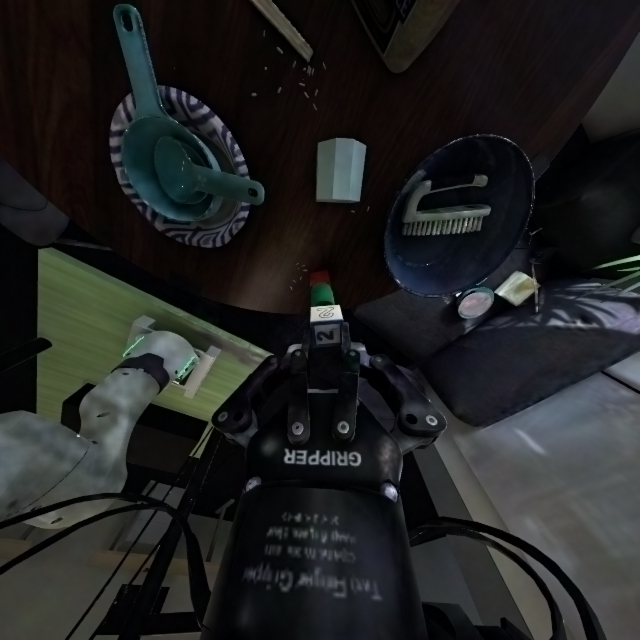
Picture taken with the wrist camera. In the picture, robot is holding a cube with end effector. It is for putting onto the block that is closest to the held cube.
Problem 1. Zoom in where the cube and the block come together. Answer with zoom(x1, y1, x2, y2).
zoom(280, 270, 380, 370)
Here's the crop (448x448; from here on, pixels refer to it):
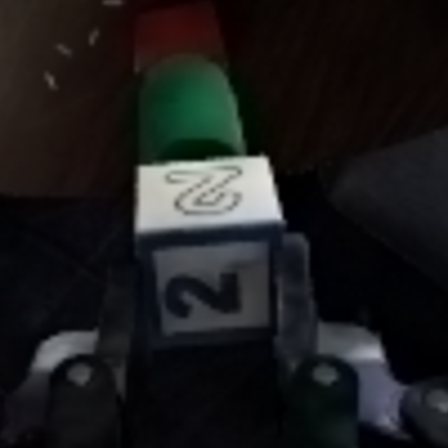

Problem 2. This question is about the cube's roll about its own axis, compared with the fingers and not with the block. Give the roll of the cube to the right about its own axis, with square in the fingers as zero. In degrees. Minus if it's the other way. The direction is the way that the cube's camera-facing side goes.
-1
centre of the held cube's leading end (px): [206, 215]
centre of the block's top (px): [196, 187]
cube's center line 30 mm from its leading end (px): [213, 286]
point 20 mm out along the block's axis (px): [200, 226]
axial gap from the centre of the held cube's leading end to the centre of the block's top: 12 mm
